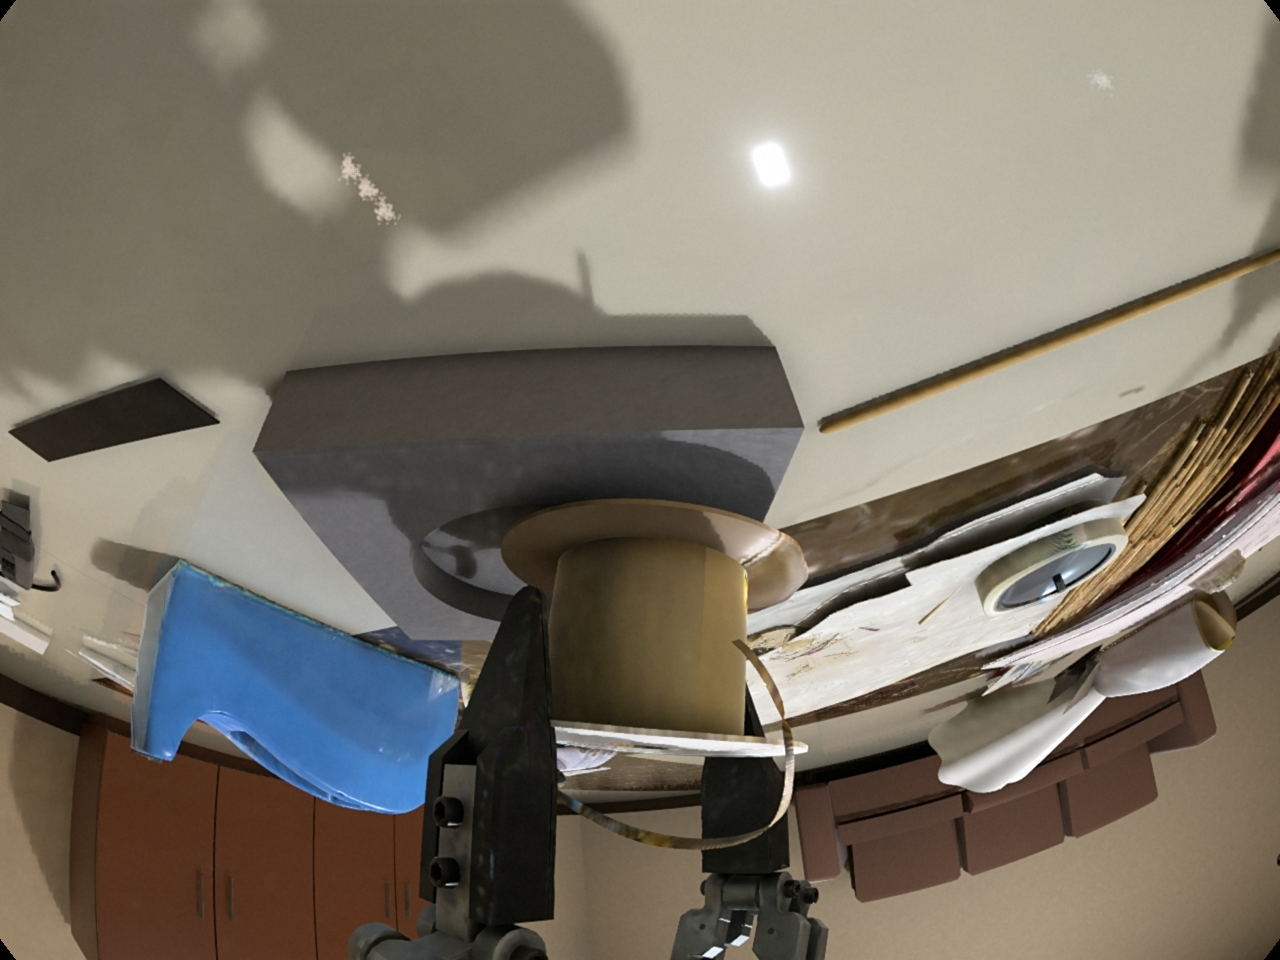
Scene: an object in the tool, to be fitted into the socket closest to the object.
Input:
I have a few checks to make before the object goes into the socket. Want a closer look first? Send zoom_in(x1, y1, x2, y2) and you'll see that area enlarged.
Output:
zoom_in(220, 170, 1010, 960)
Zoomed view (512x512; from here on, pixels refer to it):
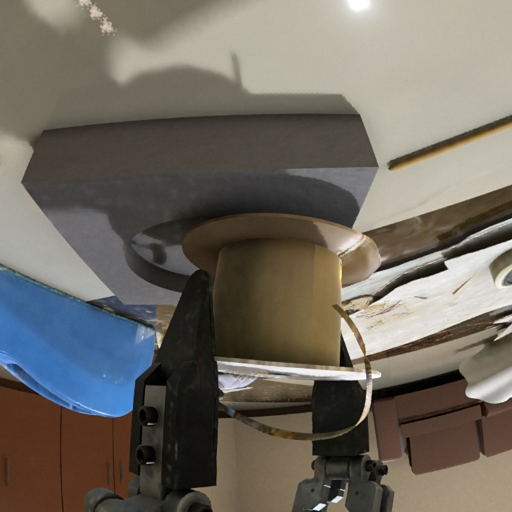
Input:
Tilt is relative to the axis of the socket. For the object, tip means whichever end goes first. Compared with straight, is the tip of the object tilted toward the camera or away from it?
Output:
The tip is tilted 4° toward the camera.
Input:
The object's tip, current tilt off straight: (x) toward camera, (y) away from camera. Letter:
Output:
x
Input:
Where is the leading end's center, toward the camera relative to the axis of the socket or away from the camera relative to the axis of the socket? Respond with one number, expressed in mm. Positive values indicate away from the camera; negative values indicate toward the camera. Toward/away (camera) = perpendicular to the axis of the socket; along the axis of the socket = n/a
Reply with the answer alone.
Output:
-18
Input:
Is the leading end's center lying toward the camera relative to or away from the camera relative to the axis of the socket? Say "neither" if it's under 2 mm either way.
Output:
Toward
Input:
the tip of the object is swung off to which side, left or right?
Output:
right
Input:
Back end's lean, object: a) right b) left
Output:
b
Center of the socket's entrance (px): [216, 265]
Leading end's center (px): [281, 261]
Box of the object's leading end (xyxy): [182, 213, 379, 290]
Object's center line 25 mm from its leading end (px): [276, 325]
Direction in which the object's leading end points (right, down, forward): [0.09, -0.85, 0.51]
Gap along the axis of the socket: 8 mm
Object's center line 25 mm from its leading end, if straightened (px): [288, 324]
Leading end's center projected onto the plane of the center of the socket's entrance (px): [279, 242]
